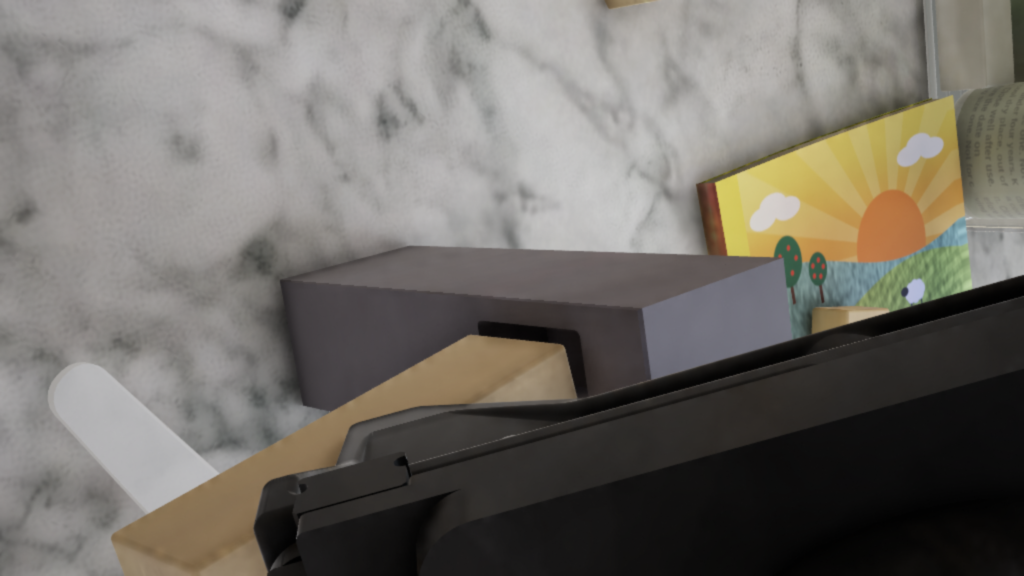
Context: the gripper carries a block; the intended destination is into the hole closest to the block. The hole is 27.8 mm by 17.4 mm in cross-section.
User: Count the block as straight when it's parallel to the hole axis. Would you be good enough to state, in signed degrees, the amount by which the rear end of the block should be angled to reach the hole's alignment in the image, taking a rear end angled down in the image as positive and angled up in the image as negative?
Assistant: -9°
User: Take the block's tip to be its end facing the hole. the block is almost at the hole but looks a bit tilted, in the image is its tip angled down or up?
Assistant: its tip is angled up.
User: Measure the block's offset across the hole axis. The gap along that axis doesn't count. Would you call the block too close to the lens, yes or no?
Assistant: Yes
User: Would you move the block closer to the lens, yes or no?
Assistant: No
